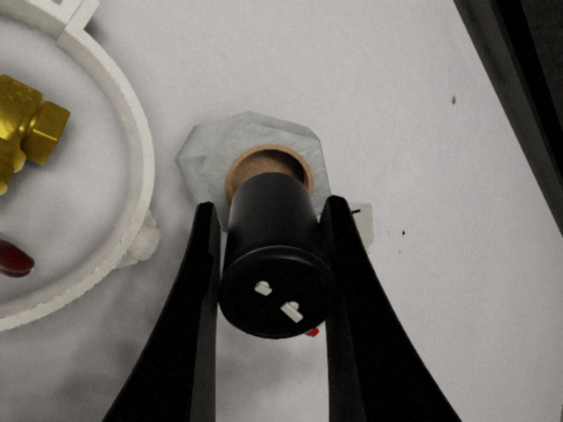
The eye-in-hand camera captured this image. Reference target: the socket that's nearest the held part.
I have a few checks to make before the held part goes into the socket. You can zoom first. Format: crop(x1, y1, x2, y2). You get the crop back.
crop(130, 80, 400, 350)
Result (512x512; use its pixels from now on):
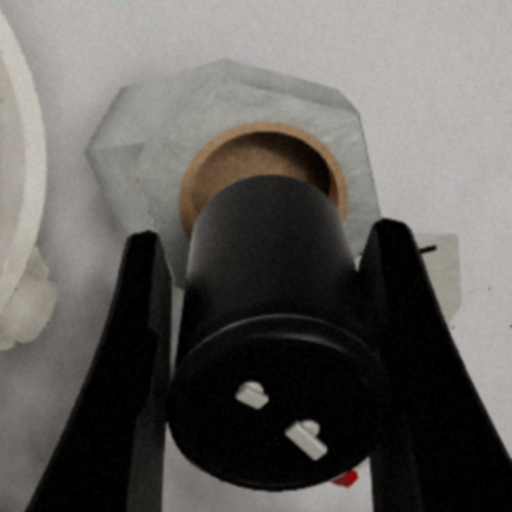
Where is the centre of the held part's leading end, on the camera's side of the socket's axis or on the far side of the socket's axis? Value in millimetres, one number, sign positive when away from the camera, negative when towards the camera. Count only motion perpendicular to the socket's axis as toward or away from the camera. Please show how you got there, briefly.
Leading end at (269, 241), socket at (264, 205)
Gap along the axis ≈ 18.5 mm
Pushed straight in, it lands at (262, 206)
Its miss has a component of 0.3 px away from the camera
Scale that way ≈ 4.57 px/mm
Offset = 0.3 / 4.57 = 0.1 mm
So: +0.1
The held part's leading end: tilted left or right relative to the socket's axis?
Right
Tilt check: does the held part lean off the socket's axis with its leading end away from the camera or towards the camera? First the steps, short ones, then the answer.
Leading end at (269, 241)
30 mm back along its center line: (275, 347)
If it were straight, that would be at (286, 324)
The difference has a component of 21.9 px away from the camera
At about 6.06 px/mm, that's 21.9 / 6.06 = 3.6 mm
Its tail end leans asin(3.6 / 30) = 7° that way, so its leading end points towards the camera
So: Towards
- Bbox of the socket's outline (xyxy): [188, 131, 338, 272]
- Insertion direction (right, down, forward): [-0.10, -0.40, 0.91]
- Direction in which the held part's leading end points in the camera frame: [-0.05, -0.52, 0.85]
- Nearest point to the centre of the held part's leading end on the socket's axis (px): (272, 240)
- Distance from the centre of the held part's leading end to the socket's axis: 0.5 mm
